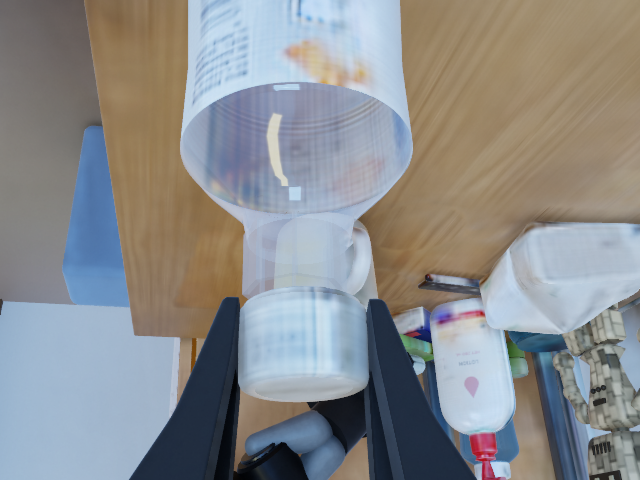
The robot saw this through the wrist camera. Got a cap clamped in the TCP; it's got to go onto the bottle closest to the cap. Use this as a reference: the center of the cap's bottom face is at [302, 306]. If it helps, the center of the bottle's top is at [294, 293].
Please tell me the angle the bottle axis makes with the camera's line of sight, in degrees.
68

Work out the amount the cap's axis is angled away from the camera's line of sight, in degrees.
70

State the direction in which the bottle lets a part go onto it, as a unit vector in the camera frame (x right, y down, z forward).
[-0.03, -0.89, 0.45]

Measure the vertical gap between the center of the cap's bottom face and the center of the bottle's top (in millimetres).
2.4

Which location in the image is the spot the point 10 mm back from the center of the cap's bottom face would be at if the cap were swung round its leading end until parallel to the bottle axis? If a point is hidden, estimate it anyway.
[303, 348]

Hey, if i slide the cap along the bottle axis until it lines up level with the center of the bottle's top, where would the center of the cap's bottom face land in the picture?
[302, 296]

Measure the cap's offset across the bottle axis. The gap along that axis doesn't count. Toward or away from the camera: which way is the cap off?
Away from the camera

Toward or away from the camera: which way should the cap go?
Toward the camera

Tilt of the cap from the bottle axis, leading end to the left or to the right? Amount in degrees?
0 deg

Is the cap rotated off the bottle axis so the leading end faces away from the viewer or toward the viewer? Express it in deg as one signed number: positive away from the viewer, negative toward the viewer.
-1

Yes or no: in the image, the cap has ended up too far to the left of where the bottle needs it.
No

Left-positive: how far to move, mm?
1.6 mm
